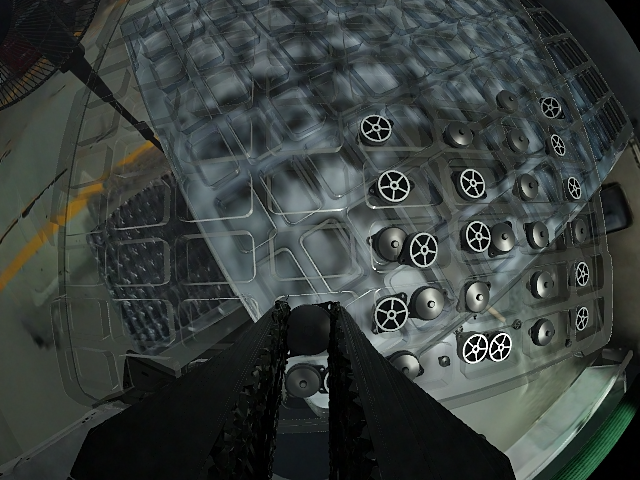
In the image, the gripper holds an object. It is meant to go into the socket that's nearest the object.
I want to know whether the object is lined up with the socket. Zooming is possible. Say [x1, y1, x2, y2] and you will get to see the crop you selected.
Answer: [240, 250, 420, 430]
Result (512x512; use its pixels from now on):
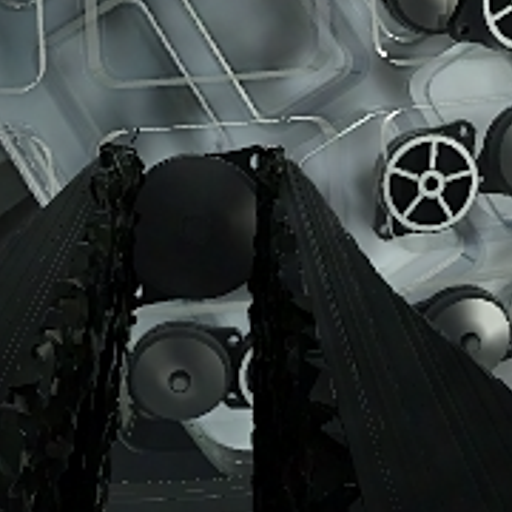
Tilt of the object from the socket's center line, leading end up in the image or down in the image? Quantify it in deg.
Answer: 8° down
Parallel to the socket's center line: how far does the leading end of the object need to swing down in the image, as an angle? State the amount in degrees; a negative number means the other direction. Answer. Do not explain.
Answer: -8
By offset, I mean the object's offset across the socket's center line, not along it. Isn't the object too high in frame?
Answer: Yes
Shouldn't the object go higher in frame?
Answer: No
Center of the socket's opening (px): (220, 200)
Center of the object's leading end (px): (196, 226)
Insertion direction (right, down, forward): [-0.03, 0.11, 0.99]
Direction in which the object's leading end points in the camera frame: [-0.04, 0.26, 0.97]
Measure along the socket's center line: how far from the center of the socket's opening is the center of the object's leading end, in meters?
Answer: Hard to tell from nearly end-on: about 0.0290 to 0.0440 m. A look from the side would settle it.
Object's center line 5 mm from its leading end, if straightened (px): (196, 234)
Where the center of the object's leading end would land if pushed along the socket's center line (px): (198, 188)
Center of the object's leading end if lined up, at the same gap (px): (225, 241)
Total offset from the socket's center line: 0.0043 m
